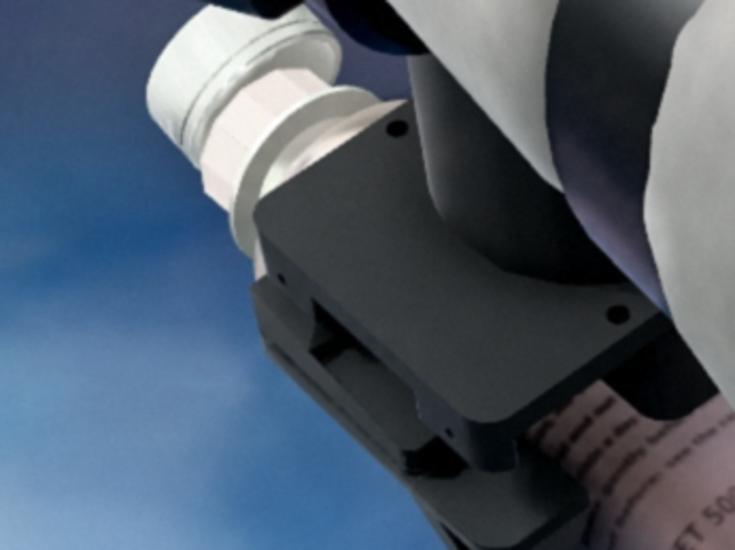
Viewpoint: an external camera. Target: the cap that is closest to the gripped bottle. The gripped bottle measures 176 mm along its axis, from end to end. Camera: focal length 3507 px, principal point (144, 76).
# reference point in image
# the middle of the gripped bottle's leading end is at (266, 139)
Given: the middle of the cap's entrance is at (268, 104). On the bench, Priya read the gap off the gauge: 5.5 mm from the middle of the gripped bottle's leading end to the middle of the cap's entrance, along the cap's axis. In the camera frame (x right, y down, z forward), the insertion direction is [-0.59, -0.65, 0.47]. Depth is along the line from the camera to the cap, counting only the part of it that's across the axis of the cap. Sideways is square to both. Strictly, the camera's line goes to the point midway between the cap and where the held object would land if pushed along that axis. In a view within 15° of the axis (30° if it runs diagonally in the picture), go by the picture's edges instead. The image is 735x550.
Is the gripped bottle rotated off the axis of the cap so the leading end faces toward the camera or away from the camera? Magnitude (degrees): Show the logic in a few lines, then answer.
If it were straight, the gripped bottle would be seen about 64° from end-on
It's seen about 51° from end-on
Its rear end leans 64 - 51 = 13° toward the camera, so its leading end points away from the camera
Answer: 13° away

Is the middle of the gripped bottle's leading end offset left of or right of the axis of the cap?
left
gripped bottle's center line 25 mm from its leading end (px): (342, 201)
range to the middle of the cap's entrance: 71.2 cm
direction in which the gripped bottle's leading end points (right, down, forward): [-0.58, -0.48, 0.66]
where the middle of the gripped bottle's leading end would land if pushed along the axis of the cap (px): (249, 121)
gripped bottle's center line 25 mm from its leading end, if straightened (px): (342, 222)
